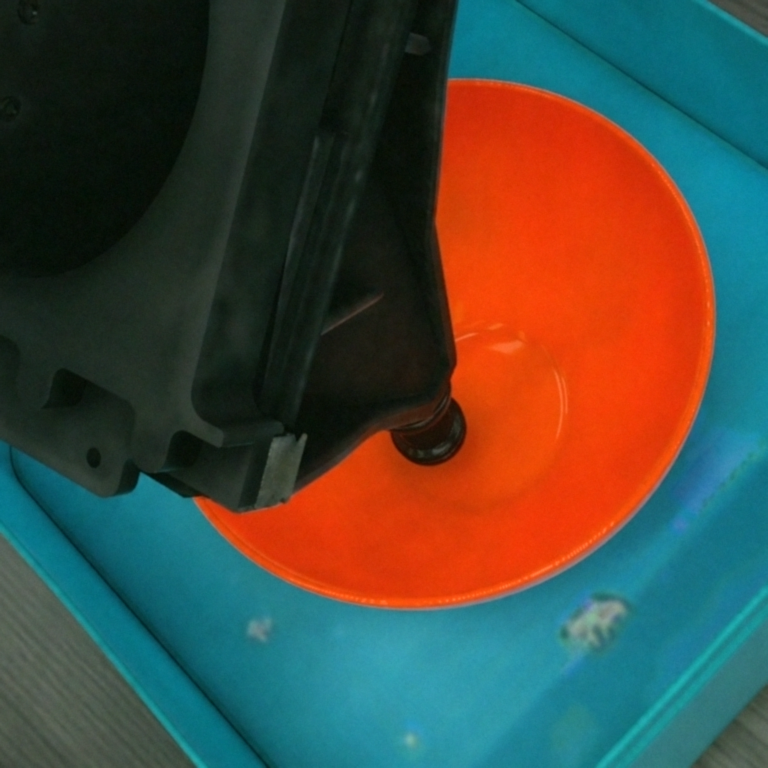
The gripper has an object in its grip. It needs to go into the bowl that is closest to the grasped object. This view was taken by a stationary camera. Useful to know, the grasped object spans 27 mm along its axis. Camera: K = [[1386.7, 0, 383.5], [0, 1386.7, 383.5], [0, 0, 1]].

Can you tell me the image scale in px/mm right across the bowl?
4.9

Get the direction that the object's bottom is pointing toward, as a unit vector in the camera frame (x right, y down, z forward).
[0.24, 0.43, 0.87]

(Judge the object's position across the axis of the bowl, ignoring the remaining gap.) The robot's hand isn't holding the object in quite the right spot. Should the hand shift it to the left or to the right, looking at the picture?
It should shift it to the right.

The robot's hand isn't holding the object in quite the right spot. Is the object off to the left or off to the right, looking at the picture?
It's off to the left.

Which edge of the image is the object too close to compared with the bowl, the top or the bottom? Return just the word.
bottom

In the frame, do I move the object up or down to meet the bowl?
up

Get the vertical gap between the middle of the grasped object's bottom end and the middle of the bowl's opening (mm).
1

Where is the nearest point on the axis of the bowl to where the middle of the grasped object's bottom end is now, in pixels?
(419, 321)

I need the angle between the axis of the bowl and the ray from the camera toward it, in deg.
28

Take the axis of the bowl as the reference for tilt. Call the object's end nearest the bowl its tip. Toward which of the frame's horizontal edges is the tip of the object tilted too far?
Toward the bottom edge

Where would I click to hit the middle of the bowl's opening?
(420, 323)
